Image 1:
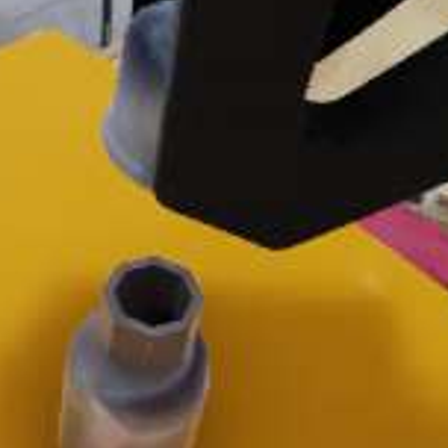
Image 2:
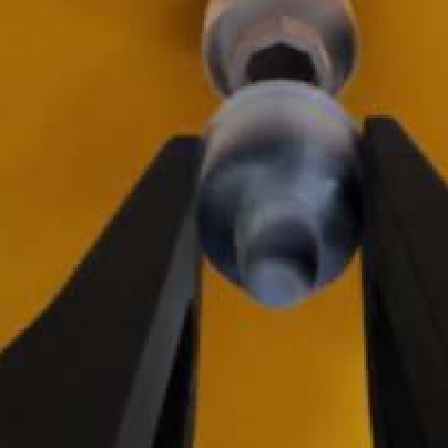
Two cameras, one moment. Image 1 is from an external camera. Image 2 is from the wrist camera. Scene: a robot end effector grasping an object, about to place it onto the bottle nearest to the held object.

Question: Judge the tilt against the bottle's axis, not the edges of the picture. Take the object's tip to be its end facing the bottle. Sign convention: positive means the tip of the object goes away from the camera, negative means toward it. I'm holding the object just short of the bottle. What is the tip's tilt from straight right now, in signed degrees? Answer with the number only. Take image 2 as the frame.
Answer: -4.5

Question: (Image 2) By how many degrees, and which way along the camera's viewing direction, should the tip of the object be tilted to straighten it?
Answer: 4.5° away from the camera
